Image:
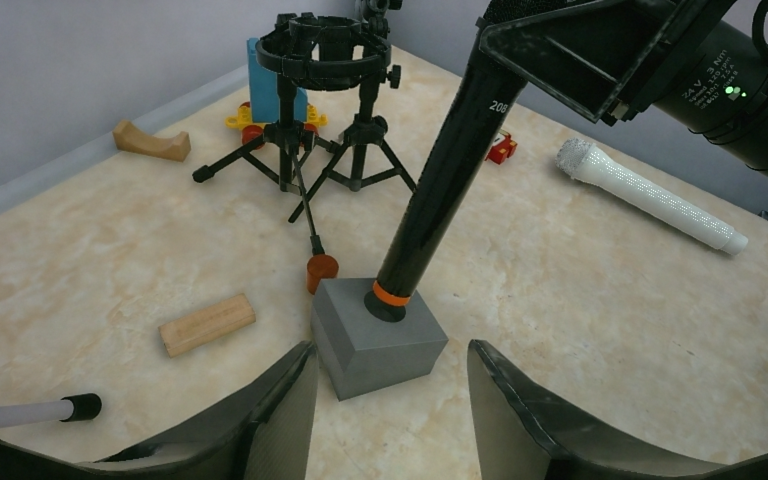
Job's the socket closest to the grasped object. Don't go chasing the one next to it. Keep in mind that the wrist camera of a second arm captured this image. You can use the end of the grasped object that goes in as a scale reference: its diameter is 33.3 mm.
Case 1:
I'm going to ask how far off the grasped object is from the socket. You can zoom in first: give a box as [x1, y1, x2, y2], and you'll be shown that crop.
[310, 150, 500, 340]
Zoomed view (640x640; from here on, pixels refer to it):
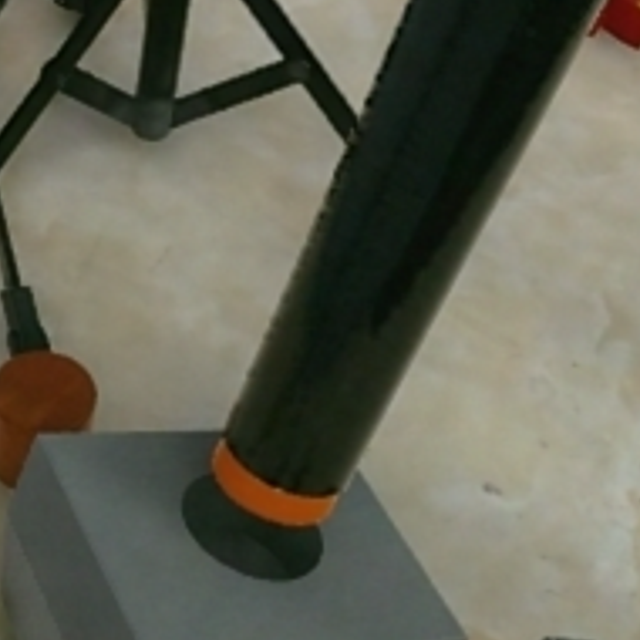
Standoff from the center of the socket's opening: 12.4 mm
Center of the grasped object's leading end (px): [272, 484]
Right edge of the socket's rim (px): [320, 559]
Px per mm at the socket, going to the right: 4.1
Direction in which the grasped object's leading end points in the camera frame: [-0.36, 0.81, 0.47]
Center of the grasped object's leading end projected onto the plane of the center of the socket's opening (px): [253, 520]
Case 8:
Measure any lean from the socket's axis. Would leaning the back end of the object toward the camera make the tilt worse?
No
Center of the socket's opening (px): [252, 524]
